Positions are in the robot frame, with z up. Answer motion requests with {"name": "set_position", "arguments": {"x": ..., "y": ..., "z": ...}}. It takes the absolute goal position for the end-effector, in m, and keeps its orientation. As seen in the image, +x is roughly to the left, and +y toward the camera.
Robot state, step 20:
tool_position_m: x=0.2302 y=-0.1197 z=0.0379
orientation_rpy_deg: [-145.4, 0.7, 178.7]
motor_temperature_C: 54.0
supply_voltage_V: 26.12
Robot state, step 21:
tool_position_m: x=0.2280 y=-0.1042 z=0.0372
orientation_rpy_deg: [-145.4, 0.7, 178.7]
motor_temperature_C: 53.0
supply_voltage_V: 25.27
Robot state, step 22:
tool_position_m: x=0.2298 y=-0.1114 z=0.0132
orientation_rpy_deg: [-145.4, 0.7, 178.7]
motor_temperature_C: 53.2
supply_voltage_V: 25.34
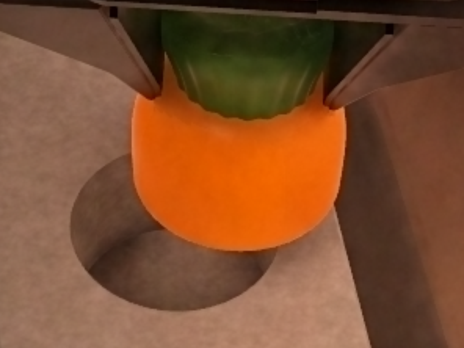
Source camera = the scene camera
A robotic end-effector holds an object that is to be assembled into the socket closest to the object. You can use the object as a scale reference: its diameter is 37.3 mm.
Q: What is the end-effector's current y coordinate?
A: -0.1114 m
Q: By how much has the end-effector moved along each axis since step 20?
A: x=-0.0004 y=0.0083 z=-0.0247
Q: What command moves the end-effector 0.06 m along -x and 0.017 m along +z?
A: {"name": "set_position", "arguments": {"x": 0.1698, "y": -0.1114, "z": 0.0302}}
